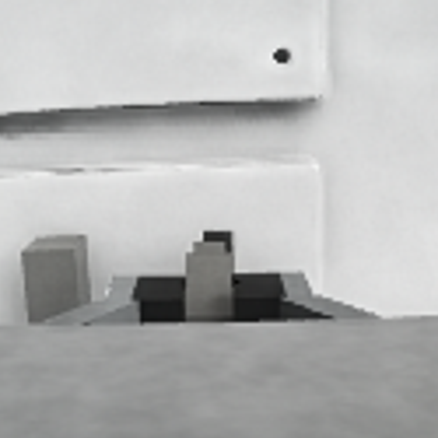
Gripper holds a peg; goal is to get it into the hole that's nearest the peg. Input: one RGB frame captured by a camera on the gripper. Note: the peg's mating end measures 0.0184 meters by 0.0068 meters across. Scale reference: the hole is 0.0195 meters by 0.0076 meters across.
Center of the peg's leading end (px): (209, 280)
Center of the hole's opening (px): (218, 269)
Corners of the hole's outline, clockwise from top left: (201, 231), (232, 229), (235, 307), (204, 308)
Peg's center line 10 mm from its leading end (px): (209, 300)
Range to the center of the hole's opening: 17.5 cm
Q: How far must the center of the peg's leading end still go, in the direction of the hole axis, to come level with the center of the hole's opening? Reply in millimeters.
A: Hard to tell from nearly end-on: about 10 to 29 mm. A look from the side would help.
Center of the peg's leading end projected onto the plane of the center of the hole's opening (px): (208, 263)
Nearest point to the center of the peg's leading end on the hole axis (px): (220, 287)
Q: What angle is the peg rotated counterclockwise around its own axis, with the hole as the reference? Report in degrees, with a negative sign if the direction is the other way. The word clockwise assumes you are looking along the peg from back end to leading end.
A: -3
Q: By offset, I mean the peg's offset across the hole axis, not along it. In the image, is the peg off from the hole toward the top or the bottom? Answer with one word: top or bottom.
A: top
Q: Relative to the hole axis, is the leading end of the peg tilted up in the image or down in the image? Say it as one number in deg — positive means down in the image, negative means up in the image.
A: -10
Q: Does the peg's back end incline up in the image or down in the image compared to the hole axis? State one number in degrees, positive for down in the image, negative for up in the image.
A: 10
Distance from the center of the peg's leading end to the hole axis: 3.0 mm
